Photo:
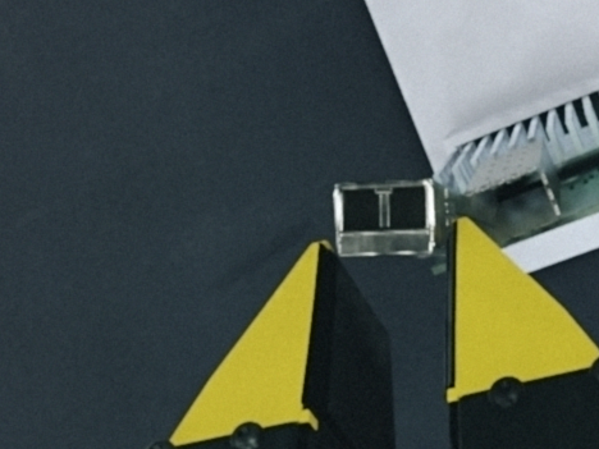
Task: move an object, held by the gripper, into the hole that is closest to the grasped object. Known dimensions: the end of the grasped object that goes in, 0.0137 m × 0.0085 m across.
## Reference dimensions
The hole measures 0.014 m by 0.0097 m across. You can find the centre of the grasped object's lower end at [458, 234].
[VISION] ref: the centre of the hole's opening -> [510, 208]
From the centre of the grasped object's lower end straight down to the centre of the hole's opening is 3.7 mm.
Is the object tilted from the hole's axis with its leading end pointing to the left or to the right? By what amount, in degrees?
6° right
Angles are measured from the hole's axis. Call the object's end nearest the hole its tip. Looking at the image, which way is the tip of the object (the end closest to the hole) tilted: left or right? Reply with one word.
right
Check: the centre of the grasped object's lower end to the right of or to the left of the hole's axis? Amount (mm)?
8.9 mm left
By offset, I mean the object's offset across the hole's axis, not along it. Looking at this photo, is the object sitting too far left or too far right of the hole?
It's sitting too far left.
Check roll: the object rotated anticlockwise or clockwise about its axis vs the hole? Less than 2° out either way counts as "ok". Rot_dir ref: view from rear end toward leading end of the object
Clockwise
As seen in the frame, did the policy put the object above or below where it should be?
Below
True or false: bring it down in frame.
False
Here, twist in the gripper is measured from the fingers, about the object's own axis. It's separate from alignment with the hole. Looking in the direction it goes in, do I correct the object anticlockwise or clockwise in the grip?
anticlockwise
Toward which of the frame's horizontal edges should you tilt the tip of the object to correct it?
Toward the top edge
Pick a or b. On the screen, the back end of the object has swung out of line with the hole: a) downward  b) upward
b
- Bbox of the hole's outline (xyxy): [464, 169, 558, 247]
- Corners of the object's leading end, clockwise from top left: [420, 211], [496, 208], [497, 256], [421, 258]
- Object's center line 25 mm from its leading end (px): [430, 226]
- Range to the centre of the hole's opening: 21.8 cm
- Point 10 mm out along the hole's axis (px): [508, 218]
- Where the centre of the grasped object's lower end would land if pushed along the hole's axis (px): [460, 230]
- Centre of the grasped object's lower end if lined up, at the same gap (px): [510, 212]
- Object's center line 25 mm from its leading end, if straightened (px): [445, 263]
